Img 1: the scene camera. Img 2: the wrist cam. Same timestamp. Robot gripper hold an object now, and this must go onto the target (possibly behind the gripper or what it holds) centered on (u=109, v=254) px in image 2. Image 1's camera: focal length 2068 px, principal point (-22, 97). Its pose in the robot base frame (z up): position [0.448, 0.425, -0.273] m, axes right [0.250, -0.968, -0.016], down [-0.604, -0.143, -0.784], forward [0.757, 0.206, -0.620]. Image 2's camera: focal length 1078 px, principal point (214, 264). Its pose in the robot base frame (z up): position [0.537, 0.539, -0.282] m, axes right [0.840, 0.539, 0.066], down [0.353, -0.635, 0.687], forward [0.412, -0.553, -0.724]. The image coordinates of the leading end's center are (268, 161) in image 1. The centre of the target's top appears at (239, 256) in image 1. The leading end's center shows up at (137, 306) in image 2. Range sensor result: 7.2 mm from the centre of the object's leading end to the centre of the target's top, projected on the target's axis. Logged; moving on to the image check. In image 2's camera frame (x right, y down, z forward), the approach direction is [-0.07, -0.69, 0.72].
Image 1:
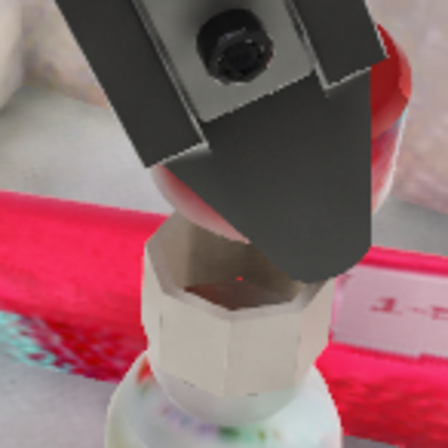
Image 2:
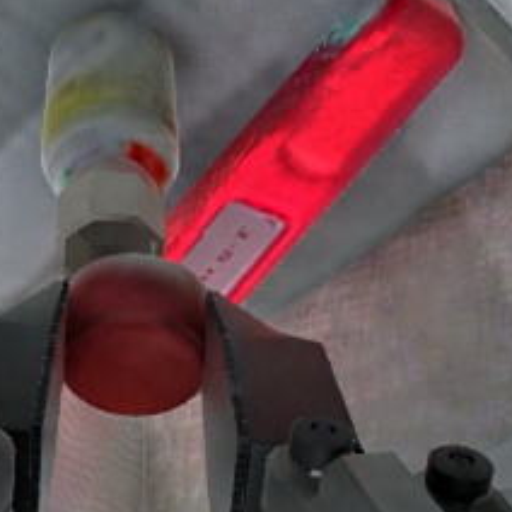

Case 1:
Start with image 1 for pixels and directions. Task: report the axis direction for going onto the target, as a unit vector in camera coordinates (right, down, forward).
[0.02, 0.78, 0.62]
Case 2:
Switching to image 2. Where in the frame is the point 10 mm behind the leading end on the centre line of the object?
(133, 355)
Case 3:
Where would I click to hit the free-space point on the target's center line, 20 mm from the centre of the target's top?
(108, 351)
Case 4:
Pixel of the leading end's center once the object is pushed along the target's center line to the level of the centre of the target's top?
(137, 273)
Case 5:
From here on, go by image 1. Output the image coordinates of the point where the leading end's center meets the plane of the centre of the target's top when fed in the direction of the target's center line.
(262, 219)
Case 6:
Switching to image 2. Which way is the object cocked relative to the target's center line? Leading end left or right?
right
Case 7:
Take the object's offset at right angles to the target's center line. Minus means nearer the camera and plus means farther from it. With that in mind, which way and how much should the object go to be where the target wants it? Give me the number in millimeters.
-4.0 mm
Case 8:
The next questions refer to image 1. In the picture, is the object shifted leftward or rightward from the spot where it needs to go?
It's shifted rightward.
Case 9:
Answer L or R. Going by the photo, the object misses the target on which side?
R
